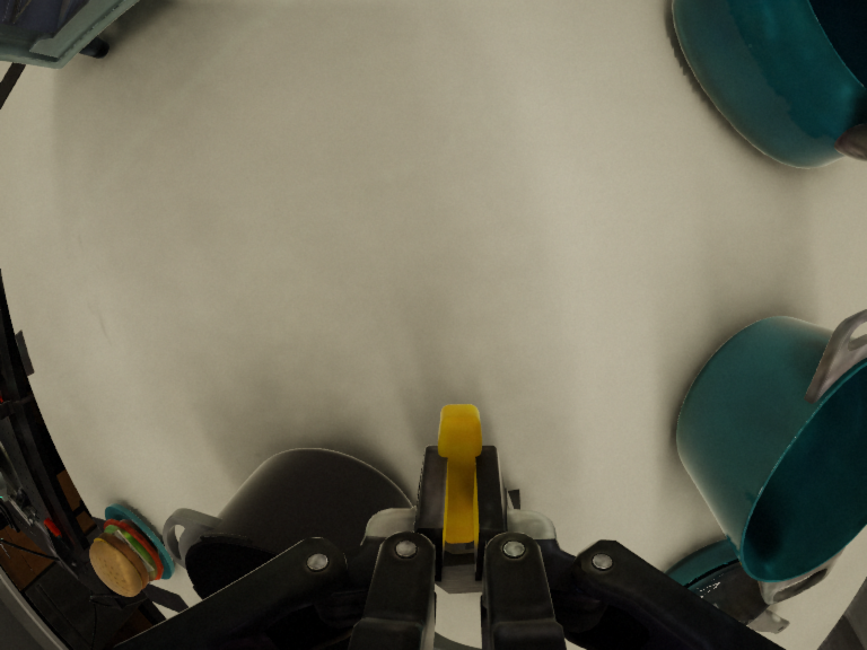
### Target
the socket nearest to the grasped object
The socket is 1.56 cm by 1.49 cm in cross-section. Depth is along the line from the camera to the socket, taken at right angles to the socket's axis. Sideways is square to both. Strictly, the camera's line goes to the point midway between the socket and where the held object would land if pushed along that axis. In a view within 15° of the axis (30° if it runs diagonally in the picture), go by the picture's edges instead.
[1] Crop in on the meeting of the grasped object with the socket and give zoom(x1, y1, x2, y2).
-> zoom(350, 440, 550, 640)
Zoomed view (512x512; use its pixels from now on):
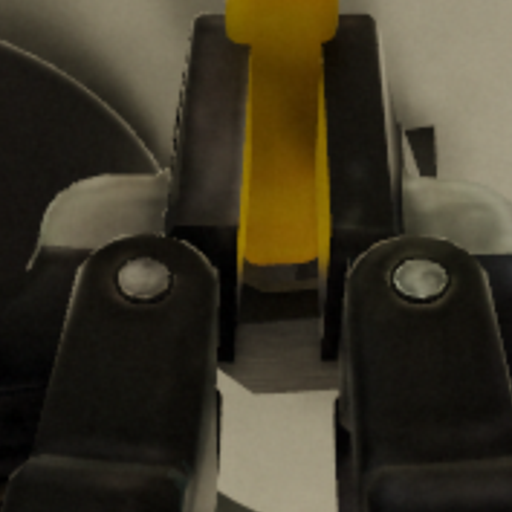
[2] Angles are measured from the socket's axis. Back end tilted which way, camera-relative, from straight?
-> Away from the camera.
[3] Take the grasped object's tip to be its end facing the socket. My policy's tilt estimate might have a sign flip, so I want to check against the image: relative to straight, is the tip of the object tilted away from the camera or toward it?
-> The tip is tilted toward the camera.
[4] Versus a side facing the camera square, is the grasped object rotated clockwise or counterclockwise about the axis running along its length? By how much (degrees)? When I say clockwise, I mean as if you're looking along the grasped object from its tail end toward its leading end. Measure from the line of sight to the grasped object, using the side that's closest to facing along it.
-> Counterclockwise, 2°
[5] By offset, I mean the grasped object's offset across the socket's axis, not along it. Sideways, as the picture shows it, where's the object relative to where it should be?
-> Too far left
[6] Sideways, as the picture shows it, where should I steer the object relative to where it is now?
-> Further right
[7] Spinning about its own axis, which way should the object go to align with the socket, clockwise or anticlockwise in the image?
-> It should go clockwise.
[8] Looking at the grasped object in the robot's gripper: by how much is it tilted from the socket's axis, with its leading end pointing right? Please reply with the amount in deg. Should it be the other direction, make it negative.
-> -22
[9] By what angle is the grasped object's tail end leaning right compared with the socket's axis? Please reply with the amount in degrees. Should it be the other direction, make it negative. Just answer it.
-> 22
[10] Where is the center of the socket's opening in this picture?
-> (298, 232)
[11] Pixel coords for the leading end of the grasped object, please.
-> (279, 243)
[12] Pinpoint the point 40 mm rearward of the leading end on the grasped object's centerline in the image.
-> (281, 24)
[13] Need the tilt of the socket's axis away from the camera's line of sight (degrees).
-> 25°
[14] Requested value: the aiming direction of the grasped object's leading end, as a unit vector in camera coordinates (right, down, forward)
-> [0.03, 0.95, 0.32]
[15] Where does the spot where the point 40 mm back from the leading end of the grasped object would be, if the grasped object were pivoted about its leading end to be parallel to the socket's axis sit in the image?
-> (188, 120)
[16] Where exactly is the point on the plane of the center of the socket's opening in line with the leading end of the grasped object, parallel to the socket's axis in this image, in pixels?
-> (281, 247)
